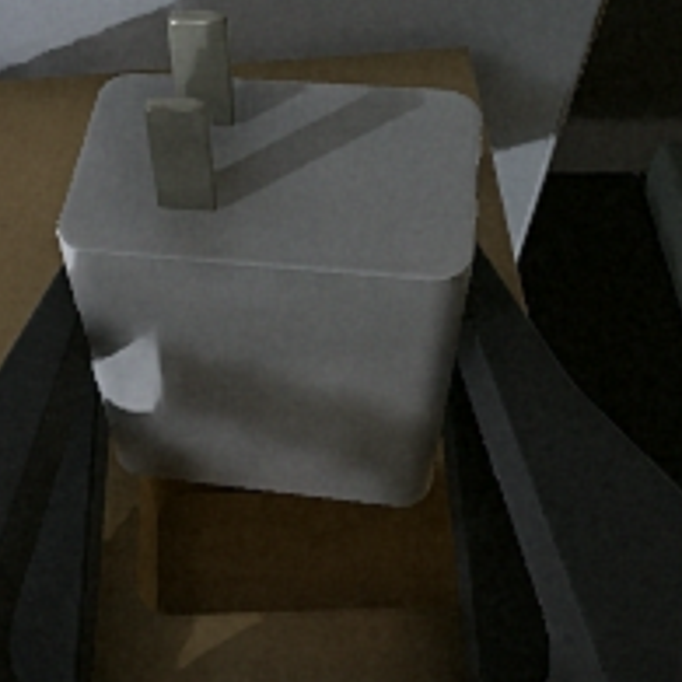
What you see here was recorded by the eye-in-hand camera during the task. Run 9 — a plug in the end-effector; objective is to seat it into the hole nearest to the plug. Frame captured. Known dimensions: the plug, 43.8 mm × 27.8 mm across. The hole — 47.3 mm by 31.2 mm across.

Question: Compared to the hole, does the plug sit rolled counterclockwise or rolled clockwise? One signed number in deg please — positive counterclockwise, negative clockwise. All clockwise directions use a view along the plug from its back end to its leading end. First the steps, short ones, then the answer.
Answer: Across its leading end, its midline runs from [130, 391] to [435, 424]
Matched to the hole, that would run from [127, 415] to [434, 399]
So it's rolled about 11° clockwise
Answer: -11
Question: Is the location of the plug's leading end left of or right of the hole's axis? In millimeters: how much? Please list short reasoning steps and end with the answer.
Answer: Leading end at [279, 407], hole at [310, 503]
Gap along the axis ≈ 1.4 mm
Pushed straight in, it lands at [279, 413]
Its miss has a component of 30.9 px left
Scale that way ≈ 7.17 px/mm
Offset = 30.9 / 7.17 = 4.3 mm
Answer: left, 4.3 mm
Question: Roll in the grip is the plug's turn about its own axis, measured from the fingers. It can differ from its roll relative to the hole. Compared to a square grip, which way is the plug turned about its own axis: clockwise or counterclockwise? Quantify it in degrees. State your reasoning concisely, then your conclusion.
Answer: Across its leading end, its midline runs from [130, 391] to [435, 424]
Square in the fingers, that would run from [127, 410] to [435, 404]
So it's rolled about 8° clockwise
Answer: clockwise, 8°
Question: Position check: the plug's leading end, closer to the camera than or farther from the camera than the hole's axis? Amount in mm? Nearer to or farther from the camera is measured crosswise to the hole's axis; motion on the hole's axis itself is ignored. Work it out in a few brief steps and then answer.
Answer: Leading end at [279, 407], hole at [310, 503]
Gap along the axis ≈ 1.4 mm
Pushed straight in, it lands at [279, 413]
Its miss has a component of 90.8 px farther from the camera
Scale that way ≈ 6.14 px/mm
Offset = 90.8 / 6.14 = 14.8 mm
Answer: farther, 14.8 mm
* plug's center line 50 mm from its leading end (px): [271, 162]
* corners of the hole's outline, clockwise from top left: [140, 416], [470, 400], [506, 604], [136, 616]
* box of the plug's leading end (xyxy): [110, 316, 441, 512]
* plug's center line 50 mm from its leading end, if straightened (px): [272, 155]
